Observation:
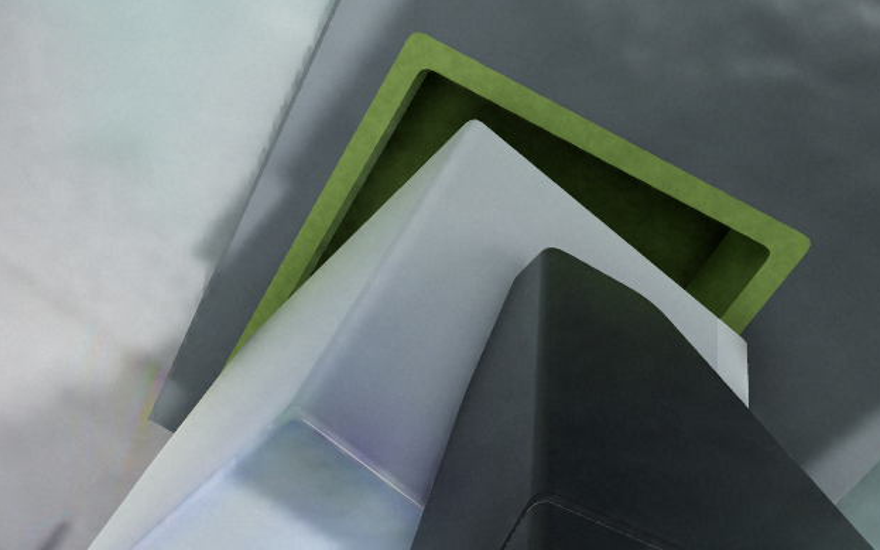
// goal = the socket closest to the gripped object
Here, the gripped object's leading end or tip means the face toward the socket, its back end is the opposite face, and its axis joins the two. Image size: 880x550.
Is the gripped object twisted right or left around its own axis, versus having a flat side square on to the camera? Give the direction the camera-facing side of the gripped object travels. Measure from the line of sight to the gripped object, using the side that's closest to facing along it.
right

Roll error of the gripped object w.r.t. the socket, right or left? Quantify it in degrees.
12.4° right

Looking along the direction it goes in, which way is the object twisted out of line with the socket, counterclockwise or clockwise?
It's twisted 12.4° clockwise out of line.

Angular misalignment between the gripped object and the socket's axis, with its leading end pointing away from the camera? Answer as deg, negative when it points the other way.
-4.8

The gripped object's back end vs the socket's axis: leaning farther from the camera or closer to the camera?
farther

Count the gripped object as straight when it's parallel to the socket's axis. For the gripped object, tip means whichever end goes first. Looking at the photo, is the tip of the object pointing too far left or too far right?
It's pointing too far right.

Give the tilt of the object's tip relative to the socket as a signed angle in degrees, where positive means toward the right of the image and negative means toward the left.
+2.3°

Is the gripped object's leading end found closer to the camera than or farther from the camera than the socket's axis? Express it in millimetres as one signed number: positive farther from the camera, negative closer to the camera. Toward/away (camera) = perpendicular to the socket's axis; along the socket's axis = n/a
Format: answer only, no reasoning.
0.0

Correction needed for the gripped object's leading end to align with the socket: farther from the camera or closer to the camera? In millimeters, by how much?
0.0 mm
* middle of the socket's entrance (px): [484, 319]
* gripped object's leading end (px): [478, 342]
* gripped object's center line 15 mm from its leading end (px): [439, 438]
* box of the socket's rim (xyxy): [245, 45, 773, 541]
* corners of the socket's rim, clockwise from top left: [412, 45], [773, 252], [544, 541], [245, 377]
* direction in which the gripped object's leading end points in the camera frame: [0.25, -0.49, 0.84]
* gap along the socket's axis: 4.6 mm
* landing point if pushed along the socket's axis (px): [485, 320]
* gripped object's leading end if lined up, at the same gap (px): [477, 341]
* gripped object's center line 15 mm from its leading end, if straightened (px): [449, 429]
